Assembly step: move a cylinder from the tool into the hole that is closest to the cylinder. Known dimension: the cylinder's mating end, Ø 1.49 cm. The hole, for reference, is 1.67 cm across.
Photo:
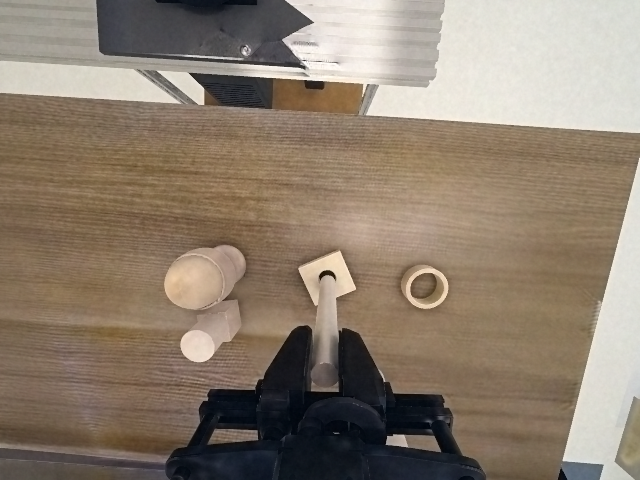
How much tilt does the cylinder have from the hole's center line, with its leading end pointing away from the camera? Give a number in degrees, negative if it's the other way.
-4
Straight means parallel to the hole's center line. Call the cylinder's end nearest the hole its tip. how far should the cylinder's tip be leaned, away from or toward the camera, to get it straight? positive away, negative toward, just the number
+4°
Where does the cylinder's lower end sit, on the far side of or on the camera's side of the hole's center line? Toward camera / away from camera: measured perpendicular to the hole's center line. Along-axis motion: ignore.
Far side
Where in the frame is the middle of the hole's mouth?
(327, 278)
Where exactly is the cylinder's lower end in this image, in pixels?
(327, 282)
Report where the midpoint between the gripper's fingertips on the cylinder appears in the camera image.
(325, 344)
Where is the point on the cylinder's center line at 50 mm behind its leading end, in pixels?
(327, 306)
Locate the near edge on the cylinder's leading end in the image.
(327, 275)
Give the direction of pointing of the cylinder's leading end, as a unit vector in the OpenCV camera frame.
[0.03, -0.21, 0.98]
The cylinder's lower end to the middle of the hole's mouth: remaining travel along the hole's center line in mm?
Hard to tell from this far: roughly 0 to 4 mm. A closer look would settle it.
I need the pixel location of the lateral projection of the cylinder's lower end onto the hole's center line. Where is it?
(327, 278)
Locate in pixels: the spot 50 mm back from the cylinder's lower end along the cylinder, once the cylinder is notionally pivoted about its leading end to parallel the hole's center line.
(328, 302)
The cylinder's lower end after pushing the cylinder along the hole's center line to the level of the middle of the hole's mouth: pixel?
(327, 282)
